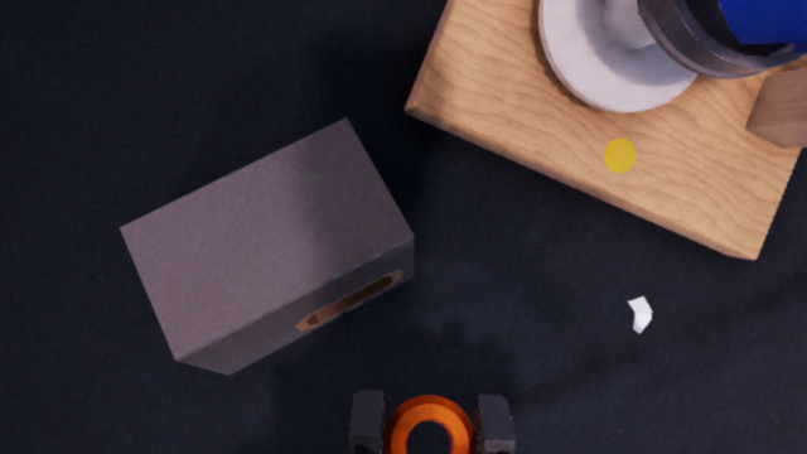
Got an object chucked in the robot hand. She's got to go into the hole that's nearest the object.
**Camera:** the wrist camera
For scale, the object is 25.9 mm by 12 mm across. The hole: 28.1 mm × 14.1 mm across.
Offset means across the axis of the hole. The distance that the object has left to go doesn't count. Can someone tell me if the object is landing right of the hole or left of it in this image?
It's landing right of it.
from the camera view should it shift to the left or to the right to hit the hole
to the left
